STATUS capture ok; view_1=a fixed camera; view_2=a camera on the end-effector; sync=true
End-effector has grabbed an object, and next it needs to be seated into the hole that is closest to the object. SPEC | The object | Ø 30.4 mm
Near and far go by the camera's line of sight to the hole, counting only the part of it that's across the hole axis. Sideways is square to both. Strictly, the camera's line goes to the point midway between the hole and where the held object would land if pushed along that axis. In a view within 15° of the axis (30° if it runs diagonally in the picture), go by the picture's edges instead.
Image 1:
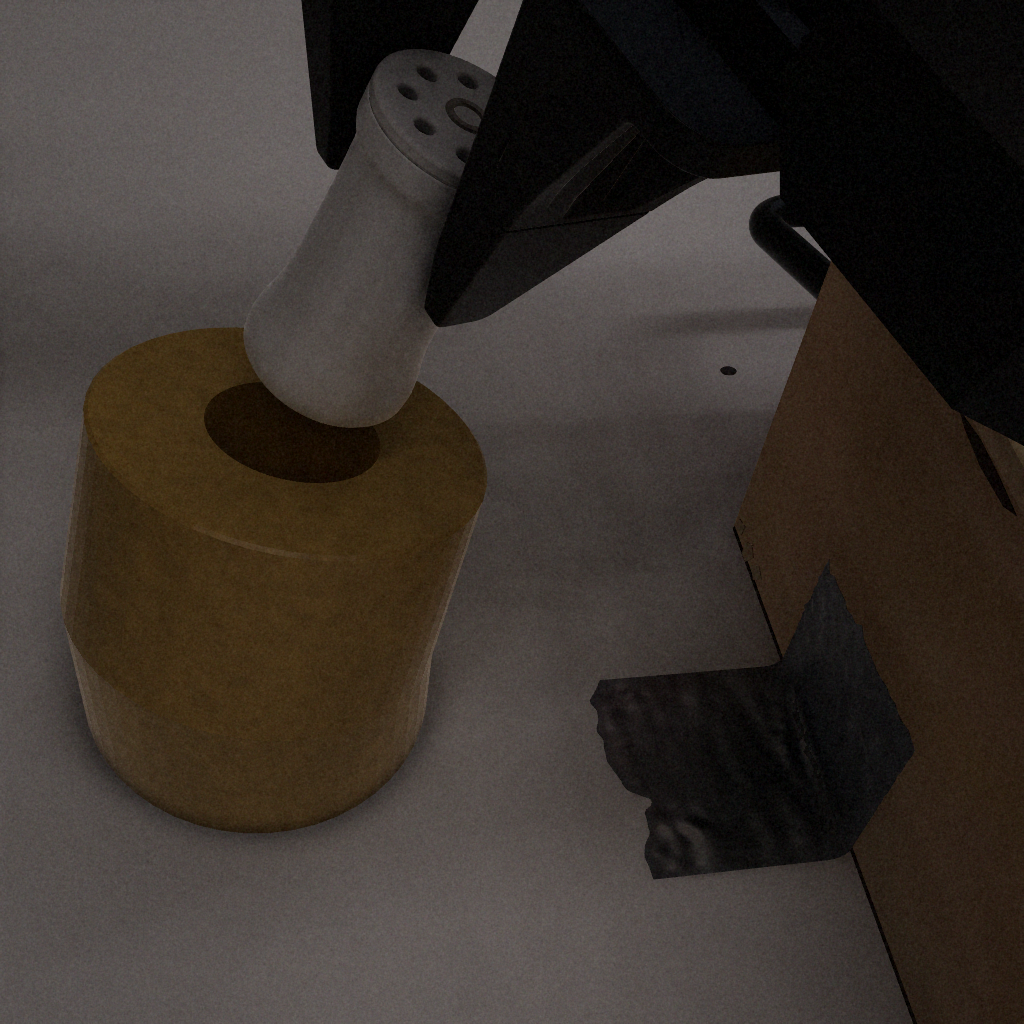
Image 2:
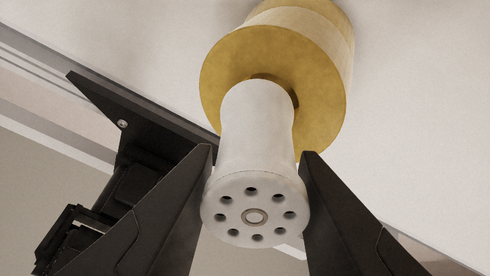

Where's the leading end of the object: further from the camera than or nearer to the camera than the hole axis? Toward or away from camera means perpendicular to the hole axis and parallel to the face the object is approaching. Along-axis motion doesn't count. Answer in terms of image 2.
Nearer

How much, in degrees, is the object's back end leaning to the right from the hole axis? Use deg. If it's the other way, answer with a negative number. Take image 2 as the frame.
16

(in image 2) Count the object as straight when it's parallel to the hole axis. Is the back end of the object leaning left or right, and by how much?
Right, 16°
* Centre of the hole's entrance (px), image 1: (293, 430)
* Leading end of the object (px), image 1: (325, 363)
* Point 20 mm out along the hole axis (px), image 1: (316, 331)
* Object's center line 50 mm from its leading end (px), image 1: (451, 144)
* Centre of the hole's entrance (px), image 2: (265, 104)
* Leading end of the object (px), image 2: (256, 110)
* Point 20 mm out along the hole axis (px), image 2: (251, 126)
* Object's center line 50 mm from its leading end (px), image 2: (254, 201)
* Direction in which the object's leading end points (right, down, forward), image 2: [0.05, -0.59, 0.81]
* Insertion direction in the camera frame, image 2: [0.36, -0.54, 0.76]
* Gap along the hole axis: 13.1 mm
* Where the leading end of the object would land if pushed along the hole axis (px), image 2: (266, 97)
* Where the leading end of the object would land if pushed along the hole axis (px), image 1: (310, 425)

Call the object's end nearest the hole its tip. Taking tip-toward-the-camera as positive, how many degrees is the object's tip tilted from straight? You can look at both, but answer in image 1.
-14 degrees

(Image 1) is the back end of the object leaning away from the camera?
no

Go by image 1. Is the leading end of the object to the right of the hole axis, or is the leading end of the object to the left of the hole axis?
Right

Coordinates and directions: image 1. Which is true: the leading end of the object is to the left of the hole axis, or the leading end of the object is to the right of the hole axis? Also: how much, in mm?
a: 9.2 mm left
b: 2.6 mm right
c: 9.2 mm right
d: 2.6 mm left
b
